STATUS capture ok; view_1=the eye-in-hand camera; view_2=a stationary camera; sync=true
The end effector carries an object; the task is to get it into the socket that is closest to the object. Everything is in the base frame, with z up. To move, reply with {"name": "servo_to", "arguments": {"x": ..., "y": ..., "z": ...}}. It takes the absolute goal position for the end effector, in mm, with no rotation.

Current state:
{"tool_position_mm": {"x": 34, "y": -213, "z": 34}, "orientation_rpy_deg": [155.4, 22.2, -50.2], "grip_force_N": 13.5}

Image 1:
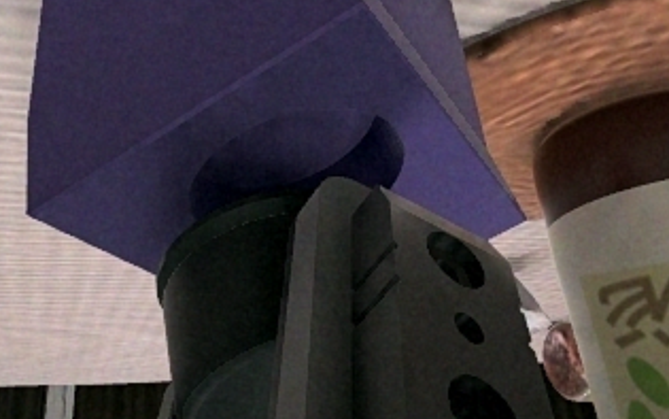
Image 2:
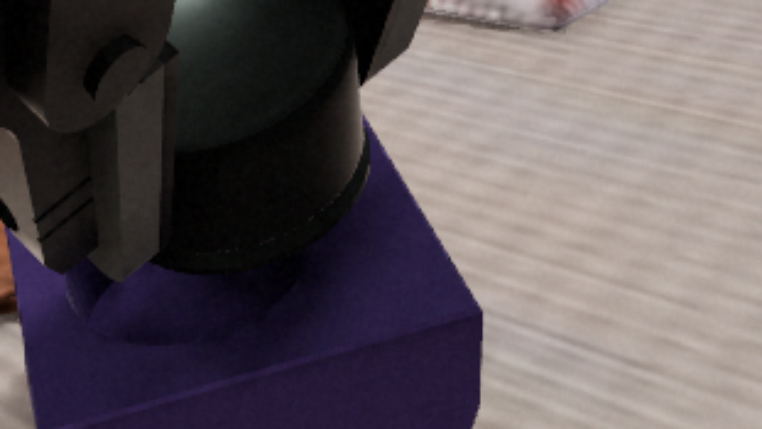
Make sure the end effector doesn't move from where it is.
{"name": "servo_to", "arguments": {"x": 34, "y": -213, "z": 34}}
